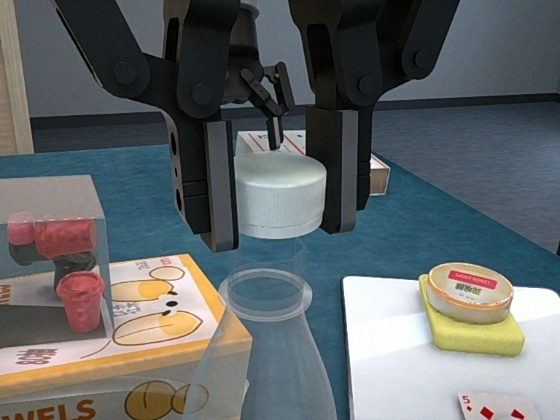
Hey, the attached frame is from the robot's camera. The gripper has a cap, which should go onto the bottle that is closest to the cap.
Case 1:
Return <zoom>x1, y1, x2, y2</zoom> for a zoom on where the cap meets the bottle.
<zoom>190, 140, 350, 300</zoom>
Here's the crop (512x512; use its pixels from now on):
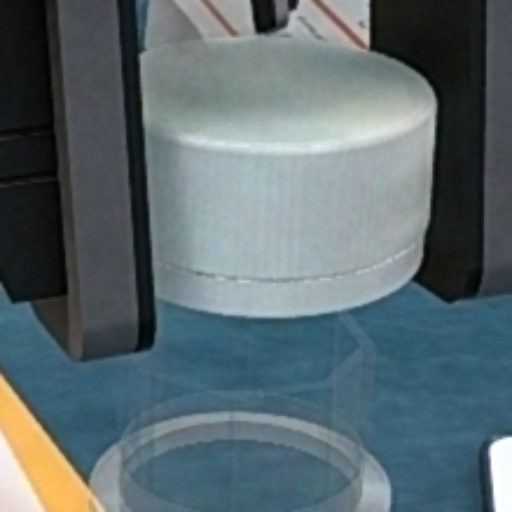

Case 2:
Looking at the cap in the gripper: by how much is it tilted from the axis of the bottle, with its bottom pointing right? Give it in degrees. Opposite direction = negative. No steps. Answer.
1

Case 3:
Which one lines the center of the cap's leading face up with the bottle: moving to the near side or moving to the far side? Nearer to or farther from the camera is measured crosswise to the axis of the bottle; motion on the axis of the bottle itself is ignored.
Far side

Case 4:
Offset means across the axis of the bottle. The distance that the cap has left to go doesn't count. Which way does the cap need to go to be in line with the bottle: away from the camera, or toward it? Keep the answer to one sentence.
It needs to go away from the camera.
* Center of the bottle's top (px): x=245, y=337
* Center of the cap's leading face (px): x=263, y=247
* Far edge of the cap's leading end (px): x=264, y=187
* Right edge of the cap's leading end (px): x=422, y=252
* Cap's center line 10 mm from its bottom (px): x=265, y=150
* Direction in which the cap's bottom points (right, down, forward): [-0.03, 0.92, 0.40]

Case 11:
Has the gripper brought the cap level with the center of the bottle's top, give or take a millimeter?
No
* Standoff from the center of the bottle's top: 11.0 mm
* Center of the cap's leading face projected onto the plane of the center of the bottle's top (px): x=259, y=349
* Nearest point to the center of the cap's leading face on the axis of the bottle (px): x=249, y=236
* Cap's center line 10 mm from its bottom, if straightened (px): x=266, y=150
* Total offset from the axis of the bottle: 2.9 mm
